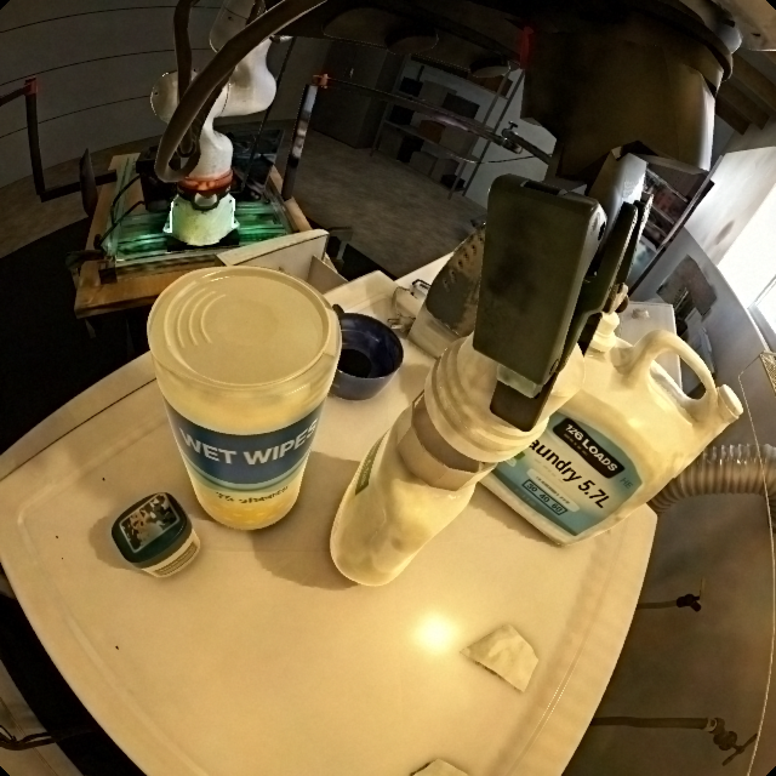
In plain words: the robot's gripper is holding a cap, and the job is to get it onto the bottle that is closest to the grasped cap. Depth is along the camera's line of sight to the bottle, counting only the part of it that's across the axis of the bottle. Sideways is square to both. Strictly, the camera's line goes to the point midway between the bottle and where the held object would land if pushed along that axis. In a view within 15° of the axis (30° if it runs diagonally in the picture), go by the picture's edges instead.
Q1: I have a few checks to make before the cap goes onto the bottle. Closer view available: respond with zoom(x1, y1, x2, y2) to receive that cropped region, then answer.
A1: zoom(380, 340, 590, 550)
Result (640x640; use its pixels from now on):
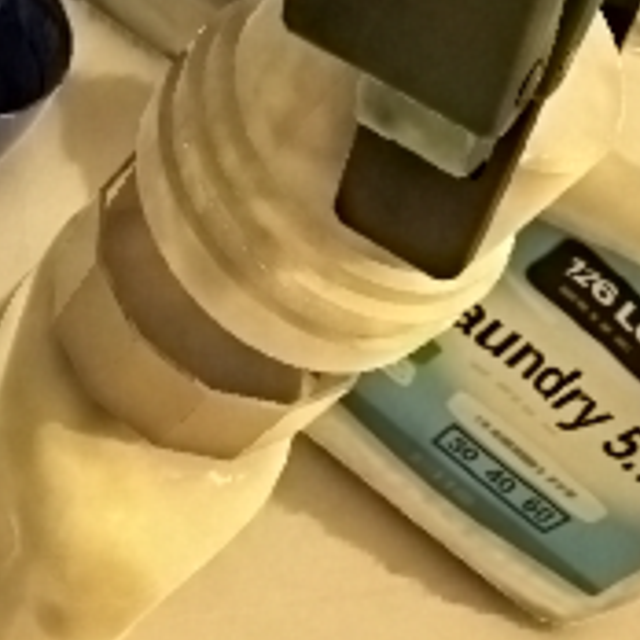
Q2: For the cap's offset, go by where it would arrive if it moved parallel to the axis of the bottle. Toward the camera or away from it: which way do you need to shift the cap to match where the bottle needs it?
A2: Toward
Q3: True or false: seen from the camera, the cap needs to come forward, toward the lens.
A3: True
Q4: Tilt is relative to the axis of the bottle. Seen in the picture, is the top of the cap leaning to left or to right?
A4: right
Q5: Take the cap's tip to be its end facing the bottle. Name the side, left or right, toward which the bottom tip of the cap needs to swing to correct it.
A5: right
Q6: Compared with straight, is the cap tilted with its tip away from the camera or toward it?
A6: It's tilted with its tip away from the camera.
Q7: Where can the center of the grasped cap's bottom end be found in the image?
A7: [306, 200]
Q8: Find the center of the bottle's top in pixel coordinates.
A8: [247, 262]
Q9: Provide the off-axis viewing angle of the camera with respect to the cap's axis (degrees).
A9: 44°
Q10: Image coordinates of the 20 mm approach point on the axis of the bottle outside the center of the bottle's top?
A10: [295, 206]
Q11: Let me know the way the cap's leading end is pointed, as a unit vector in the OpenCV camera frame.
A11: [-0.30, 0.52, 0.80]
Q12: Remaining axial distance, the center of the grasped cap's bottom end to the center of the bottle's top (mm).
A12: 13.1 mm
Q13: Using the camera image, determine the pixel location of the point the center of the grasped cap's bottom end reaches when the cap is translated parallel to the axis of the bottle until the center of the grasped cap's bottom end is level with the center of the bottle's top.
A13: [275, 235]
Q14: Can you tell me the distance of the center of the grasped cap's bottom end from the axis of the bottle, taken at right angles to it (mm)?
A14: 10.8 mm
